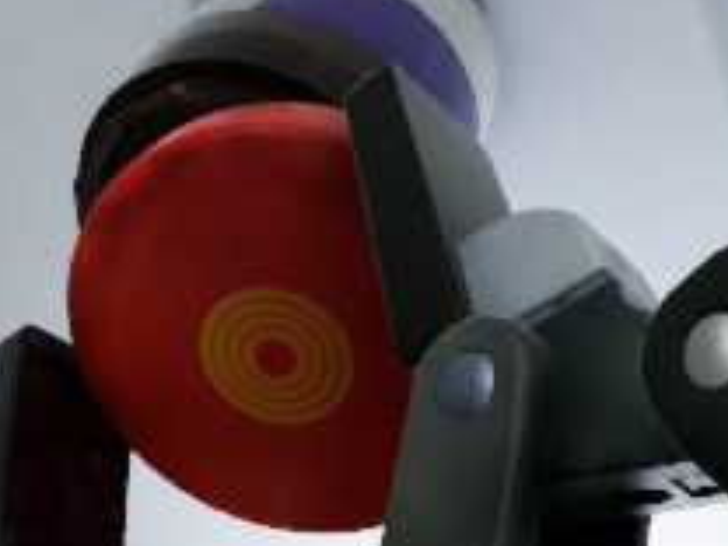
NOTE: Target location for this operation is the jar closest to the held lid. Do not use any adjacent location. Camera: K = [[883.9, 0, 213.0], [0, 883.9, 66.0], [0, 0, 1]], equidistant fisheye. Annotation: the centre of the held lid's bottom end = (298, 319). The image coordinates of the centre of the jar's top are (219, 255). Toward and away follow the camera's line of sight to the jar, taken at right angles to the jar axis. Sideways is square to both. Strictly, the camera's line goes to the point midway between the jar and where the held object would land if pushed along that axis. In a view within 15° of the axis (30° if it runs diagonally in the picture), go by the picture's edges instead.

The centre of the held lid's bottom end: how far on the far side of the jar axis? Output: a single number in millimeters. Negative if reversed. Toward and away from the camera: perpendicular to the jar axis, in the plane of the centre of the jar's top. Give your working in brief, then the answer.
Leading end at (298, 319), jar at (219, 255)
Gap along the axis ≈ 15.9 mm
Pushed straight on, it lands at (332, 259)
Its miss has a component of 57.7 px to the near side
Scale that way ≈ 4.78 px/mm
Offset = 57.7 / 4.78 = 12.1 mm
=> -12.1
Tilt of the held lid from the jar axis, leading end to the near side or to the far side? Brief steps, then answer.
If it were straight, the held lid would be seen about 43° from end-on
It's seen about 33° from end-on
Its rear end leans 43 - 33 = 10° to the near side, so its leading end points to the far side
=> far side
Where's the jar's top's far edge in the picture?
(160, 352)
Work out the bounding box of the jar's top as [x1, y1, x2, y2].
[71, 98, 386, 388]
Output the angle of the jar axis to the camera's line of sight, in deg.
42°
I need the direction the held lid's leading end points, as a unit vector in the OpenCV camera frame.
[0.36, -0.21, 0.91]
